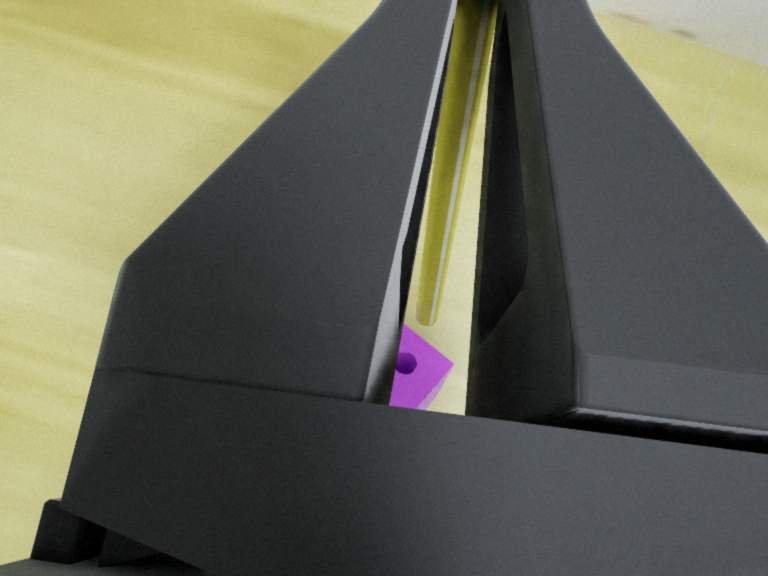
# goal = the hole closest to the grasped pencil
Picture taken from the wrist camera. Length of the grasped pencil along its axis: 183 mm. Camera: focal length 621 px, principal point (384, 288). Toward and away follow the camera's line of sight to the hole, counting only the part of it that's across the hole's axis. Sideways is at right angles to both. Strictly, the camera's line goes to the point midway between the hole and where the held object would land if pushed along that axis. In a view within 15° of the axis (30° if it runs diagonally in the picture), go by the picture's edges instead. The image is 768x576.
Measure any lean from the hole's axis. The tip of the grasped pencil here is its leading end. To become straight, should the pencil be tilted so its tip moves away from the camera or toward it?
It should be tilted so its tip moves toward the camera.

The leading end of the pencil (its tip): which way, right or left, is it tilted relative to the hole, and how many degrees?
Right, 6°

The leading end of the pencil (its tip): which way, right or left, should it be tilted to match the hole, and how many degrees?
Left, 6°

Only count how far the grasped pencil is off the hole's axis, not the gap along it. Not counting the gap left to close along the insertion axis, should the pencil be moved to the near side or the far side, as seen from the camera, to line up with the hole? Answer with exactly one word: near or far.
near

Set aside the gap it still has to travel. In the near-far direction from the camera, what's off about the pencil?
It's too far from the camera.

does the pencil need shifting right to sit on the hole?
no
